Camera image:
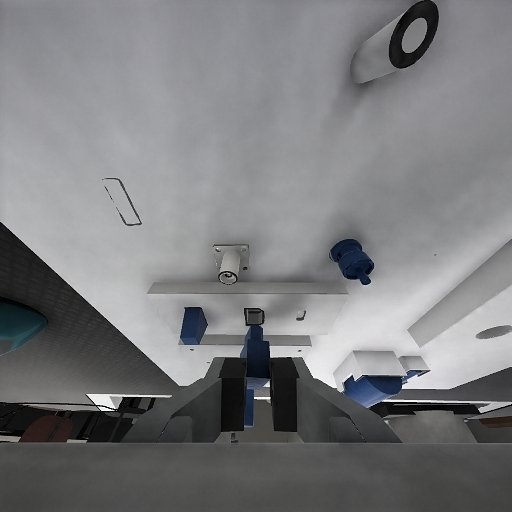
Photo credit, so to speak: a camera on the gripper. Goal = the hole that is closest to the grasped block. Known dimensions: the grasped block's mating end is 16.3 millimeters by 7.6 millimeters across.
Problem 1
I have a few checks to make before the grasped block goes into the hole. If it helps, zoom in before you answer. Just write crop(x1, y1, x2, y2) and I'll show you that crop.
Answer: crop(180, 280, 310, 410)
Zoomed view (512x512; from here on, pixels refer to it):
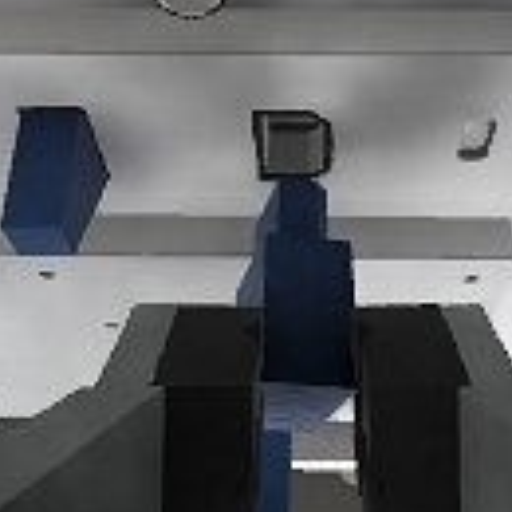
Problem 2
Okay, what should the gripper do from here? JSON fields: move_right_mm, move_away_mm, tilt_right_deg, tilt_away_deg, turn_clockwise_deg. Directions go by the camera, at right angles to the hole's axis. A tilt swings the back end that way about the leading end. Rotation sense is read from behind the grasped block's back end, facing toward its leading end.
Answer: {"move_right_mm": 0.3, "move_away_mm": 0.3, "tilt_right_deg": -1, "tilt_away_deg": -1, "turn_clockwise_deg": -15}
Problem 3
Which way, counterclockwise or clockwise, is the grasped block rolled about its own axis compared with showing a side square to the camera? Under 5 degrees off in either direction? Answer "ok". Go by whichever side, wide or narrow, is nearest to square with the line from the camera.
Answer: clockwise
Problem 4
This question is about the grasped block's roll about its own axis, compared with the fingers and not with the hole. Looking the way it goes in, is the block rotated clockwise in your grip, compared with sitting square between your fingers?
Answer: Yes
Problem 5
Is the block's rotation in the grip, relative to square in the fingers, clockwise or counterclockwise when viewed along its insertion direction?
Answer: Clockwise
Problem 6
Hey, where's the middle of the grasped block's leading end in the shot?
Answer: [290, 206]
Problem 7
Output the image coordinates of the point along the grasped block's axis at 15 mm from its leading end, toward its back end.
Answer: [289, 318]
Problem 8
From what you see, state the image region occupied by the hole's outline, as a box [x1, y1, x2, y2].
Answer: [262, 115, 324, 176]
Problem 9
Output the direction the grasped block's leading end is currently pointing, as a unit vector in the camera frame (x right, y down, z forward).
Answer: [0.00, -0.64, 0.77]
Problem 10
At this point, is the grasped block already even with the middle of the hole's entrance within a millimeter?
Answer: no
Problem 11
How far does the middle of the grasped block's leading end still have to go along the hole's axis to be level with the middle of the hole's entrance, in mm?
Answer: 10 mm
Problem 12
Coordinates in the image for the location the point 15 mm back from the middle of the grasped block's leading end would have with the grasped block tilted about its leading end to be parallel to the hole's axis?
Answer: [288, 318]
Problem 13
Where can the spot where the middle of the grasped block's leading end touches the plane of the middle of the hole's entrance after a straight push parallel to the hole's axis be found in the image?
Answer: [292, 146]
